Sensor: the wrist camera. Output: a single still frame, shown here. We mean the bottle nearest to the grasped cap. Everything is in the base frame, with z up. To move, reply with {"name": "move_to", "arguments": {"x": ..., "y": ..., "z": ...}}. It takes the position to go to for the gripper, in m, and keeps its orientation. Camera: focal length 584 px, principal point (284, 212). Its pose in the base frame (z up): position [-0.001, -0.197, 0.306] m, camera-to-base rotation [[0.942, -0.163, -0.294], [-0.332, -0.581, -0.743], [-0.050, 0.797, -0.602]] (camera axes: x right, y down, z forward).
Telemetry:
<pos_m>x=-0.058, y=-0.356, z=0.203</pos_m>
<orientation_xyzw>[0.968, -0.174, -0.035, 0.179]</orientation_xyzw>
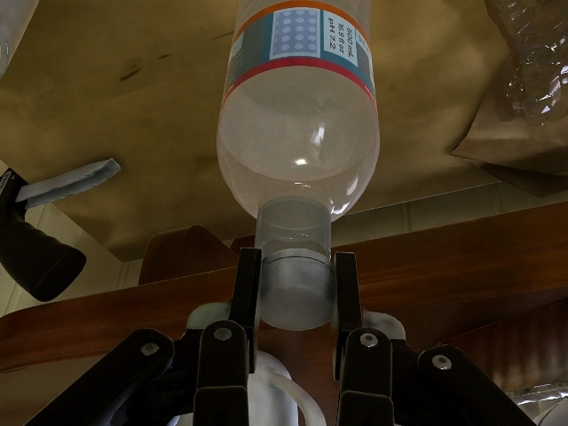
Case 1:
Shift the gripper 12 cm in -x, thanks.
{"name": "move_to", "arguments": {"x": -0.178, "y": -0.356, "z": 0.203}}
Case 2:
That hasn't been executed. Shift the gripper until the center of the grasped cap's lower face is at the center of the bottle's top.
{"name": "move_to", "arguments": {"x": -0.059, "y": -0.353, "z": 0.198}}
